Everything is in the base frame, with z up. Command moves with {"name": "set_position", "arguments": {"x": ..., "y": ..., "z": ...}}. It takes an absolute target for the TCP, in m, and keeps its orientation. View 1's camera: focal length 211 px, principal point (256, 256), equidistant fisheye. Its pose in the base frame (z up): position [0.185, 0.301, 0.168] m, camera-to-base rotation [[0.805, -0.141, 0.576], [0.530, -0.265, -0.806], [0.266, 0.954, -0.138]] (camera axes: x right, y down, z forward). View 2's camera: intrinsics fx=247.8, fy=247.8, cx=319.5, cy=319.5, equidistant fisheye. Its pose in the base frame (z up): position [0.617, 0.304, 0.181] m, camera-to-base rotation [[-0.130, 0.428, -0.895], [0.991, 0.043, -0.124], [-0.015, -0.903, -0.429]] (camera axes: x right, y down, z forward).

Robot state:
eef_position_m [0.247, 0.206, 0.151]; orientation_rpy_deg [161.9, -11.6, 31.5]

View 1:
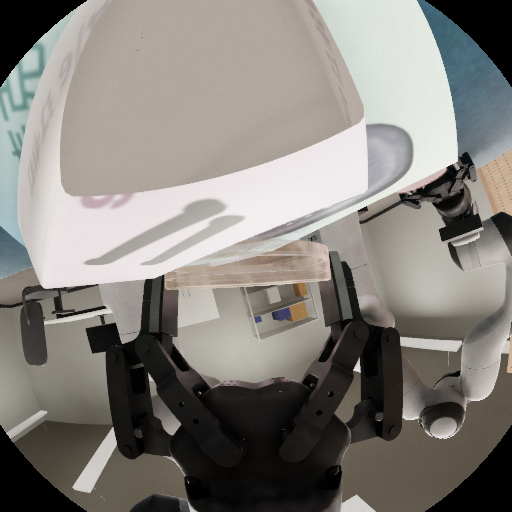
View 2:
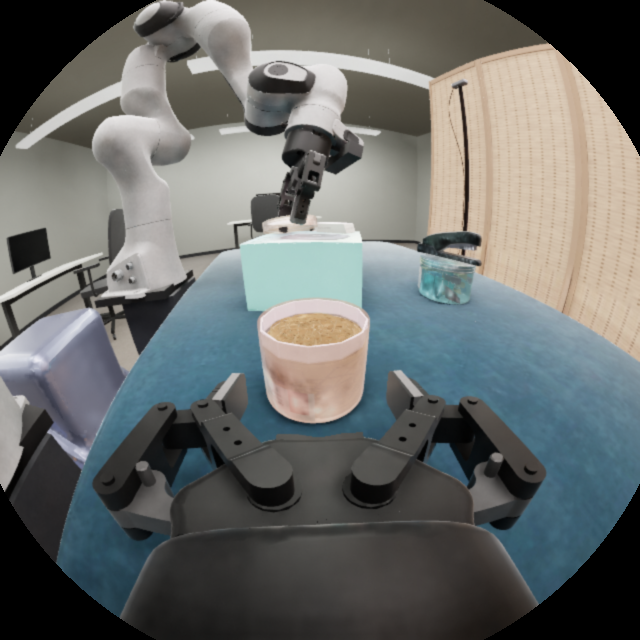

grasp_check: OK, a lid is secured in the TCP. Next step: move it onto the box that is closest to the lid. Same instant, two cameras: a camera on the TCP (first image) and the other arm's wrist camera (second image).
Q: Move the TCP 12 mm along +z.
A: {"name": "set_position", "arguments": {"x": 0.247, "y": 0.206, "z": 0.163}}
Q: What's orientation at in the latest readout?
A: [161.9, -11.6, 31.5]
